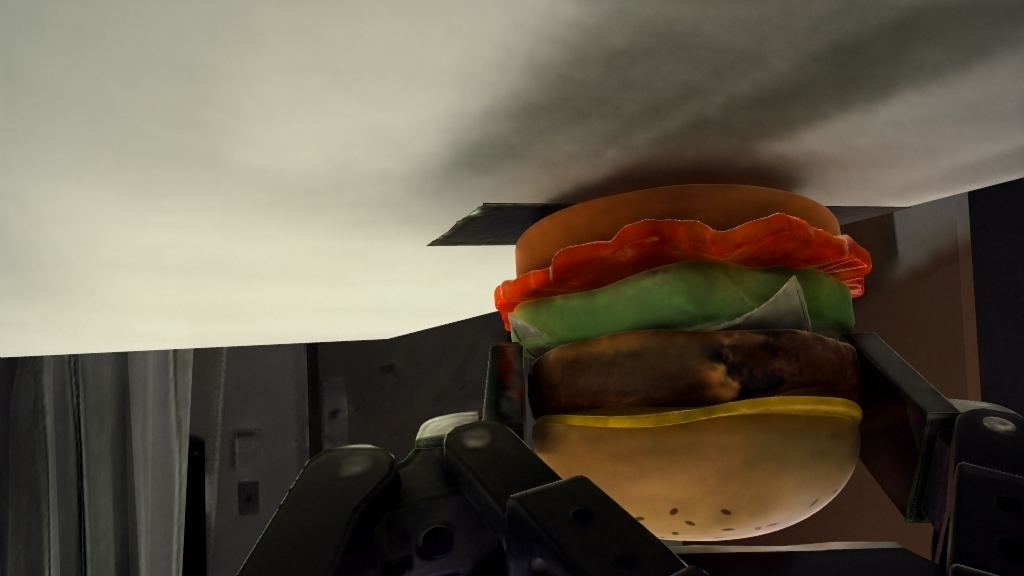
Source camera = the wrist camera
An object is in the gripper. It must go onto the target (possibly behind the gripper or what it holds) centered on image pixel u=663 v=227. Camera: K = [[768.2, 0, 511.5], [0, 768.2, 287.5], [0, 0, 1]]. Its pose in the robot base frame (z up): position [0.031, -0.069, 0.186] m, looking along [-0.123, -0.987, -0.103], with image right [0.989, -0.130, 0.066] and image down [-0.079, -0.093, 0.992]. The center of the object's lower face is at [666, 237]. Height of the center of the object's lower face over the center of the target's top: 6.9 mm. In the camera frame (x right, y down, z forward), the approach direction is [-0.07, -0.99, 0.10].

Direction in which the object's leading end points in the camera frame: [-0.04, -0.97, 0.24]
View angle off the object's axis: 73.1 degrees
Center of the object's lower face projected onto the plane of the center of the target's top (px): [663, 207]

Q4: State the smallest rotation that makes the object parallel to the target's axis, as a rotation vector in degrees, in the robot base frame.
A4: [8, 0, 0]
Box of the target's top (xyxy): [426, 203, 910, 246]

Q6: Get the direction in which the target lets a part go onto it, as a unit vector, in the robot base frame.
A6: [0.00, 0.00, -1.00]

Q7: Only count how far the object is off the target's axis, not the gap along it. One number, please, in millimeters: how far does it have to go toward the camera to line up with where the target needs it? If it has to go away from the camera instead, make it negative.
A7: -27.6 mm

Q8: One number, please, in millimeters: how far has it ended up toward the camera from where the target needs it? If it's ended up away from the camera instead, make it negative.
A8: +27.6 mm

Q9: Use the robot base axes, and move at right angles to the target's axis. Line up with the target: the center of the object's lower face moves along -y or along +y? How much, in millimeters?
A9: 27.6 mm -y

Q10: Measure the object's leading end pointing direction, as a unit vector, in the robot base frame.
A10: [0.01, -0.14, -0.99]

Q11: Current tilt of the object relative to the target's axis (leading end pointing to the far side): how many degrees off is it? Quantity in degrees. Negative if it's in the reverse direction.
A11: 8.2

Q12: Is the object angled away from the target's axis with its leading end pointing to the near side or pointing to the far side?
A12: Far side

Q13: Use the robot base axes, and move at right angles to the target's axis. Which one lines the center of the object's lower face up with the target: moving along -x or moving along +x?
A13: +x
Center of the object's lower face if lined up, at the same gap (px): [665, 253]
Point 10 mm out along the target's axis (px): [666, 265]
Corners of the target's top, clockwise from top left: [426, 246], [483, 203], [910, 207], [778, 242]
